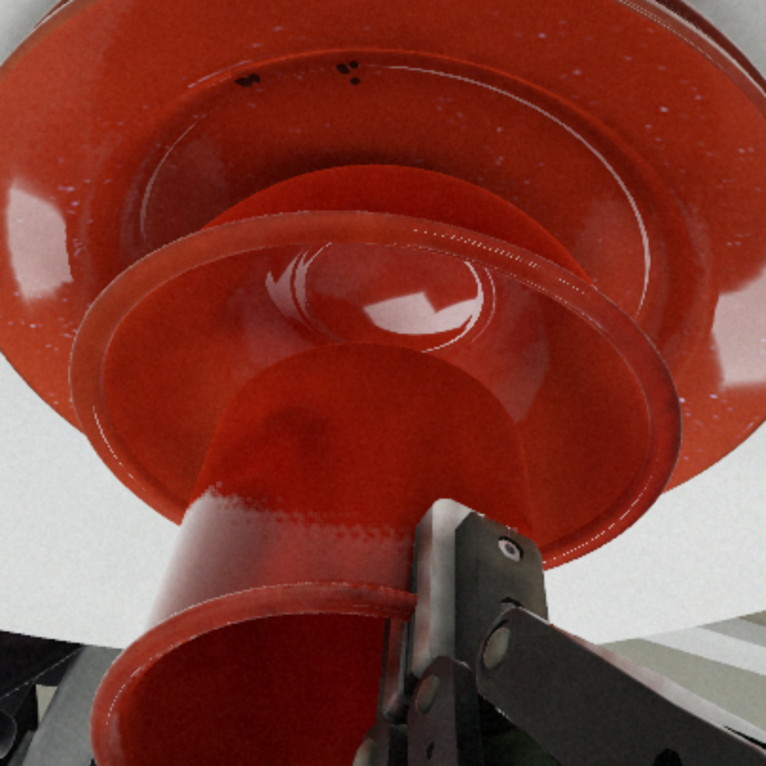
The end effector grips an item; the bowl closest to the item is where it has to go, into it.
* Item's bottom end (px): x=369, y=463
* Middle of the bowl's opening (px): x=370, y=443
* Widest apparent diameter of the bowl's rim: 558 px
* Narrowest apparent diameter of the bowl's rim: 327 px
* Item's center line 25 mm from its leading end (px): x=362, y=536
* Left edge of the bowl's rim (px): x=92, y=405
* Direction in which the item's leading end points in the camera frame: [0.01, -0.53, 0.85]
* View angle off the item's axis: 42.6 degrees
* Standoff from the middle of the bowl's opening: 1.38 cm
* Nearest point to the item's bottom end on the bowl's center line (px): x=363, y=487
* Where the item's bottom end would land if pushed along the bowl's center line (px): x=375, y=419
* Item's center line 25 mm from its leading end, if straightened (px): x=357, y=551

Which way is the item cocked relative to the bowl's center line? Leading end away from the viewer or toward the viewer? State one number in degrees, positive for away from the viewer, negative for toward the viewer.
14.2

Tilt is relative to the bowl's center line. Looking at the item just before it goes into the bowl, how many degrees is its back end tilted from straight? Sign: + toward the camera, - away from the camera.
+14.2°

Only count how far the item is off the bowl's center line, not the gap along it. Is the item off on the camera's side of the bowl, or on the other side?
the camera's side

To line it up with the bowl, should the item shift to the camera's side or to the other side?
the other side

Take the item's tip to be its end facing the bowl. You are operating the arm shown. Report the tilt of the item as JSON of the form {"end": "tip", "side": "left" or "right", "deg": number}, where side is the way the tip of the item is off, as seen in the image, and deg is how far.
{"end": "tip", "side": "left", "deg": 1.6}

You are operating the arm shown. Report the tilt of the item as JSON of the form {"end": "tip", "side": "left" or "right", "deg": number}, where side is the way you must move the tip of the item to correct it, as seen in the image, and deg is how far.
{"end": "tip", "side": "right", "deg": 1.6}
